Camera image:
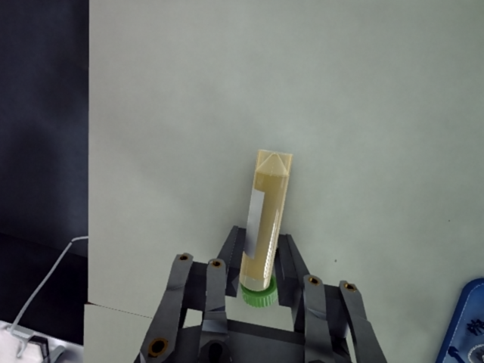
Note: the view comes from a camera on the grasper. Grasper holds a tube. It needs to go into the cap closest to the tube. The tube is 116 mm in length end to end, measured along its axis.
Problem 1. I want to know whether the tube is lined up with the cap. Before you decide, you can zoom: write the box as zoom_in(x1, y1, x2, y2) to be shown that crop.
zoom_in(160, 130, 340, 310)
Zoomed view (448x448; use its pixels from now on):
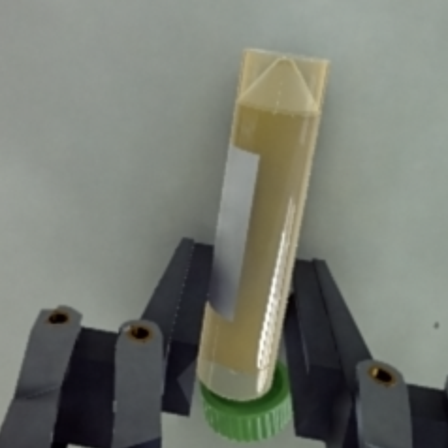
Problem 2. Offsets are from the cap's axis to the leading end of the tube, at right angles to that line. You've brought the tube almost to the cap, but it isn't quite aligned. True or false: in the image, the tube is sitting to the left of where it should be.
True
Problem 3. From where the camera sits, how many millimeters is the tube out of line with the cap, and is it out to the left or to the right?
3.8 mm, to the left
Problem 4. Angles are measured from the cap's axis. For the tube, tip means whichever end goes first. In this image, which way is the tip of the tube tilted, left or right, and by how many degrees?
Left, 14 degrees
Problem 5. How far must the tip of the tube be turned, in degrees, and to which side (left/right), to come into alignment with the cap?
14 degrees, right
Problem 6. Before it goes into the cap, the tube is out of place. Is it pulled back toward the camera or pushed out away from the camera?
Pulled back
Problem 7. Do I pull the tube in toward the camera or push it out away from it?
Push it out away from the camera, 3.9 mm.
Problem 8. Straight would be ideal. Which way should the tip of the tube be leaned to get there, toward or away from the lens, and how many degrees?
Toward the lens, 2°
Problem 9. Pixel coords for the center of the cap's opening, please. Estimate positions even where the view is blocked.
(245, 380)
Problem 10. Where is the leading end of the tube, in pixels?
(233, 372)
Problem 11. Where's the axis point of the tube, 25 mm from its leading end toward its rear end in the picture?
(243, 311)
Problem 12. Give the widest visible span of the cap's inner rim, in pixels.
75
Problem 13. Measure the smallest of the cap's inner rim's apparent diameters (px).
52
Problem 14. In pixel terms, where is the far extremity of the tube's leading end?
(231, 348)
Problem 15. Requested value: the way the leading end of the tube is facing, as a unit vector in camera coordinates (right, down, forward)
[-0.13, 0.97, 0.21]
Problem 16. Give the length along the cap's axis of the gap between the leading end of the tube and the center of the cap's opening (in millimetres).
6.7
